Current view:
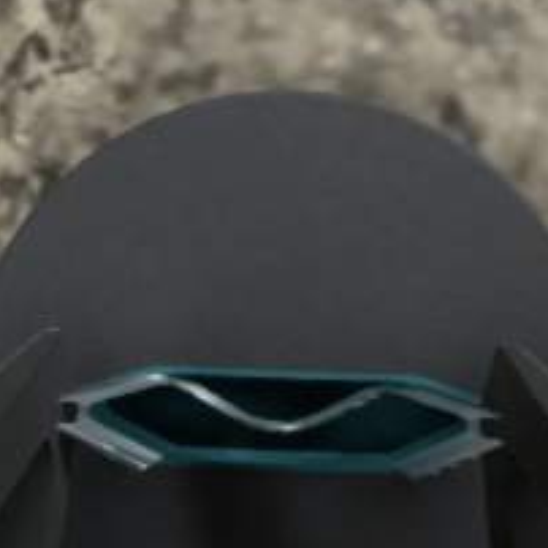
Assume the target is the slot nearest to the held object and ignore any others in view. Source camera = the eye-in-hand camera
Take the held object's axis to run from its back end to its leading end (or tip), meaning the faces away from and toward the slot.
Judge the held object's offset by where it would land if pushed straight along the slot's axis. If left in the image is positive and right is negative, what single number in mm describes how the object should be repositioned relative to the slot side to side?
-2 mm
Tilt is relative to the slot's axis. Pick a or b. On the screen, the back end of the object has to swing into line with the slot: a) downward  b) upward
a
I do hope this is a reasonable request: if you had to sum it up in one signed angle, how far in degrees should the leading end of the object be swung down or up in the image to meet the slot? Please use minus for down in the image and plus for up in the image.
+6°
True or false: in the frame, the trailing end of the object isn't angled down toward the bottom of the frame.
True
